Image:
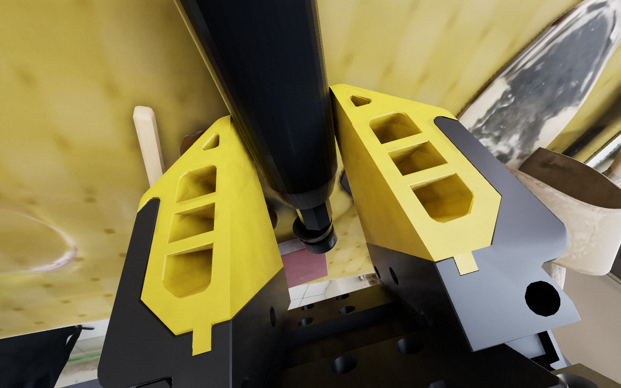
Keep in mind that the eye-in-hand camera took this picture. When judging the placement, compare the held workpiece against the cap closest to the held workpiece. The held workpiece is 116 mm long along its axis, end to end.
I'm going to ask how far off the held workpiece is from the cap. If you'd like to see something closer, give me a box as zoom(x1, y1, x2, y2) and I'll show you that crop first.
zoom(230, 110, 400, 280)
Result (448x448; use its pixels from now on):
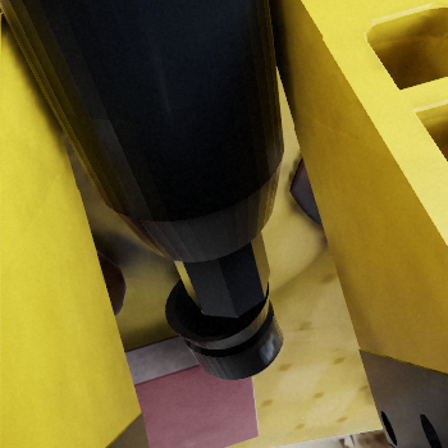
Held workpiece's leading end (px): (229, 282)
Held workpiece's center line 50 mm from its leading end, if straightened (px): (151, 104)
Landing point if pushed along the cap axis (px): (239, 307)

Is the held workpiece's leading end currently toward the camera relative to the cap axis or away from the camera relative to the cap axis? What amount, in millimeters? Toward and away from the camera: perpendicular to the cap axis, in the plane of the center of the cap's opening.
Toward, 5.3 mm

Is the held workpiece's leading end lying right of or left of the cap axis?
Right

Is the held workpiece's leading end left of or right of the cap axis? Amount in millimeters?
Right, 4.0 mm
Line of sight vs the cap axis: 37 degrees
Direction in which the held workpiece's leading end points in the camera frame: [0.20, 0.67, 0.72]
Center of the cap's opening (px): (216, 297)

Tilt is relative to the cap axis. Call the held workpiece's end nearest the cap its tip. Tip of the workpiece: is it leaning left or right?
Left.

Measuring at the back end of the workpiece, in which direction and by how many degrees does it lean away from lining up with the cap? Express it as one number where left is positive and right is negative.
-4°
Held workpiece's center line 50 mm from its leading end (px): (172, 97)
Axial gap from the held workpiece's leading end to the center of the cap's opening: 10.1 mm
